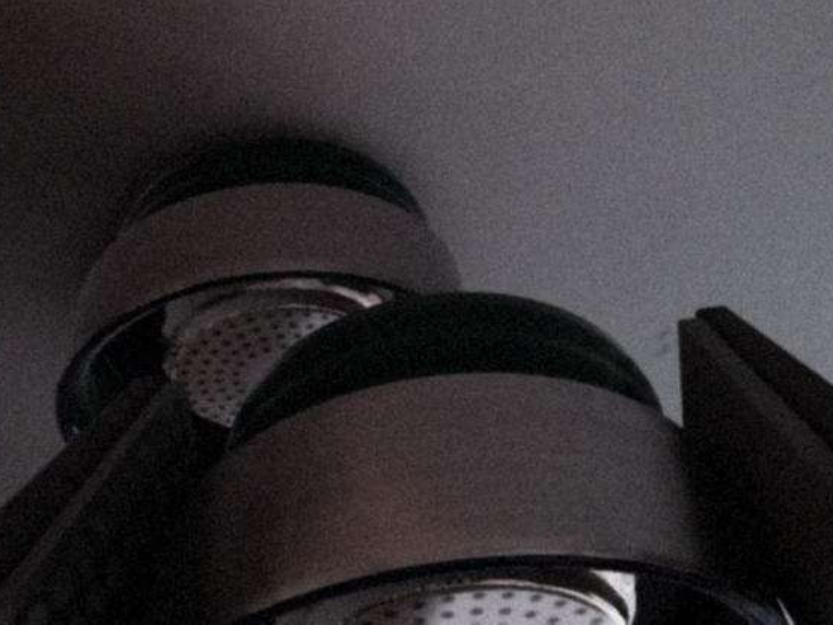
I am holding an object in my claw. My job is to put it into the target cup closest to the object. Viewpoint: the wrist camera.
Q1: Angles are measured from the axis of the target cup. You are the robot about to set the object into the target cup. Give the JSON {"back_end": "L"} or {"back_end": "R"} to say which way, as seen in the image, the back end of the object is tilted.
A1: {"back_end": "L"}
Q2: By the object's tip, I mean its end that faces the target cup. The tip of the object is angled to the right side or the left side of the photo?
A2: It is angled to the right side.
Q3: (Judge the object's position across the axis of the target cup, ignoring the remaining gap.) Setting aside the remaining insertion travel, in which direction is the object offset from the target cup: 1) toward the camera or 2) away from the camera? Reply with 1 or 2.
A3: 1
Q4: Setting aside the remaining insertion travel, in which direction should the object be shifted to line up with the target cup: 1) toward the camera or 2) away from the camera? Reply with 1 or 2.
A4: 2
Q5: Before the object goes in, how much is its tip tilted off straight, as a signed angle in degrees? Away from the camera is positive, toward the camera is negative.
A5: +10°
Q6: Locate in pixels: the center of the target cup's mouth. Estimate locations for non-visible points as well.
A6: (285, 410)
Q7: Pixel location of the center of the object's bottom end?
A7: (449, 449)
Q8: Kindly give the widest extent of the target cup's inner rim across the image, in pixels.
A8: 405 px
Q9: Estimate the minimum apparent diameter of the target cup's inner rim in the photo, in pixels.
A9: 221 px
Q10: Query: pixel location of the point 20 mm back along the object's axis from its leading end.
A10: (460, 587)
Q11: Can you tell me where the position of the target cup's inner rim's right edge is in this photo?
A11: (474, 380)
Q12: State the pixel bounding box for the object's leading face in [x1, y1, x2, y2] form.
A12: [236, 289, 651, 567]
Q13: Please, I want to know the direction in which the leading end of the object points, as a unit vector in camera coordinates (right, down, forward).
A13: [-0.11, -0.53, 0.84]
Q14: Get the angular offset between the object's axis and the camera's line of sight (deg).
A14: 52°
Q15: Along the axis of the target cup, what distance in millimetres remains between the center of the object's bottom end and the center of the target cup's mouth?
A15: 19 mm
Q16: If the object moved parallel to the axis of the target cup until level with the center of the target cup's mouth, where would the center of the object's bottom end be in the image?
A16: (428, 342)
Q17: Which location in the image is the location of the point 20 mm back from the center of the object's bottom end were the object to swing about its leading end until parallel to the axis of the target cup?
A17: (478, 597)
